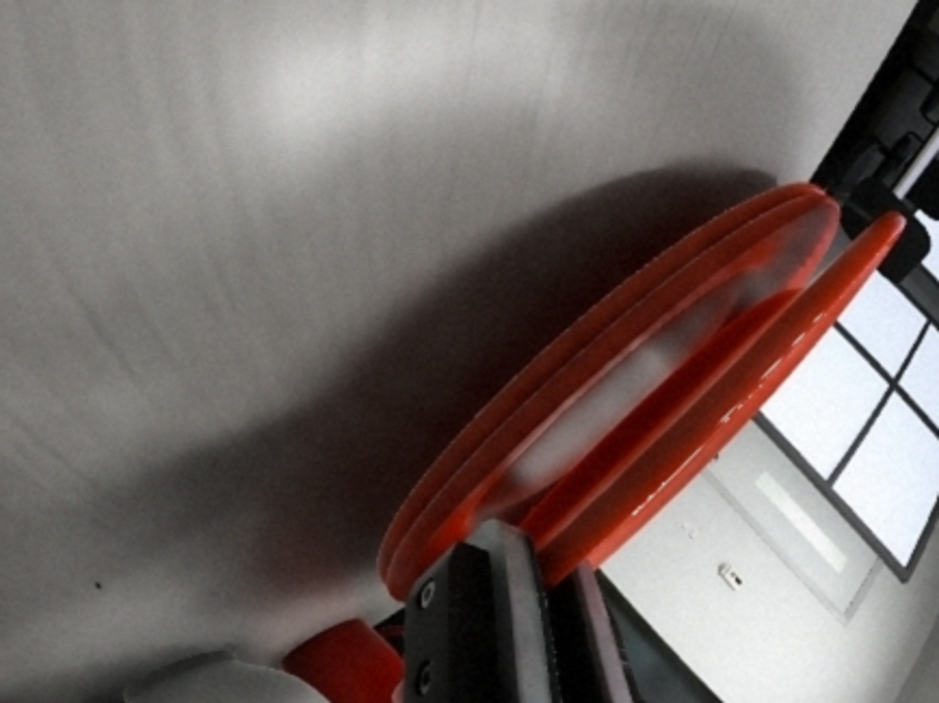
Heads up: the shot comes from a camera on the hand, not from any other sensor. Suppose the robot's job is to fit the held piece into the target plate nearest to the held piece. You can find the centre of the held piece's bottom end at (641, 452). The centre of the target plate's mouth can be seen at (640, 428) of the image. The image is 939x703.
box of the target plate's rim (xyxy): [407, 214, 832, 597]
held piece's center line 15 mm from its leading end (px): (667, 478)
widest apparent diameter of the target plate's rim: 563 px
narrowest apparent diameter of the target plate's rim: 88 px
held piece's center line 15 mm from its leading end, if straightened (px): (665, 480)
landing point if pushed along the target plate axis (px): (623, 433)
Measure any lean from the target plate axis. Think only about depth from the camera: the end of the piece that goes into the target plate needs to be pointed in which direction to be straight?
Toward the camera
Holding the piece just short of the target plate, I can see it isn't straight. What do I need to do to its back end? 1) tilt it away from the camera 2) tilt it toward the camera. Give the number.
1
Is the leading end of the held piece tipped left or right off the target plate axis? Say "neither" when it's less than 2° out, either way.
left
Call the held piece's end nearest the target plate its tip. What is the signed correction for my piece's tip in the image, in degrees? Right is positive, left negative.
3°
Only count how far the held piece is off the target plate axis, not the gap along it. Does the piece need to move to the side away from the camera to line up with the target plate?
Yes
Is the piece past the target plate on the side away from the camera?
No
